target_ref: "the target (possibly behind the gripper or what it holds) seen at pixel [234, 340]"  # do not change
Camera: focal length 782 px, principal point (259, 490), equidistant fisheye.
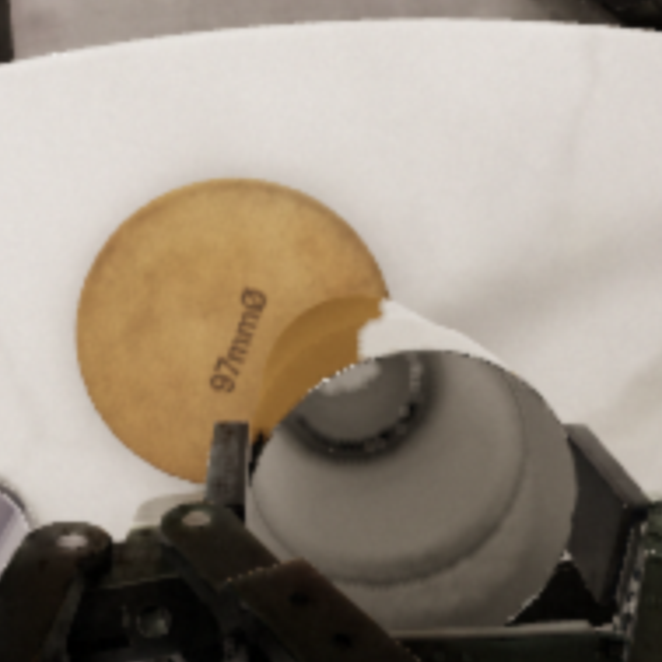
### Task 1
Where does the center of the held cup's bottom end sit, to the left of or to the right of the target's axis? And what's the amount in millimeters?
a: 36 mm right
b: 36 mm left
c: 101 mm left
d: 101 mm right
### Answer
a
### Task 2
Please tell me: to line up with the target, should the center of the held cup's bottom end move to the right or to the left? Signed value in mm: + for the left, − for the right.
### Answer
36
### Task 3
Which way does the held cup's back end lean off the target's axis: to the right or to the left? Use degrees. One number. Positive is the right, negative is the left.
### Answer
-0.7
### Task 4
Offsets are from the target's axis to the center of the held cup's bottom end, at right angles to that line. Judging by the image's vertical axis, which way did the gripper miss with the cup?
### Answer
Down
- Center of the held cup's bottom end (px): (352, 379)
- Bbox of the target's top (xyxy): [75, 178, 394, 489]
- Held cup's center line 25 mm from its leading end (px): (363, 404)
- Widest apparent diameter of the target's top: 319 px
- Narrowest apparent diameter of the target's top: 308 px
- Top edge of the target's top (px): (233, 178)
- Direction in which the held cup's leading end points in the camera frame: [-0.02, -0.40, 0.91]
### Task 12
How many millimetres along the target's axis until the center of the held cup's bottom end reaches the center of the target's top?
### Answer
Unclear from nearly end-on: probably 0 to 20 mm. A side view would help.
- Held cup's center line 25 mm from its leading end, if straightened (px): (365, 403)
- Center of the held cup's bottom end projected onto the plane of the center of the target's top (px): (350, 377)
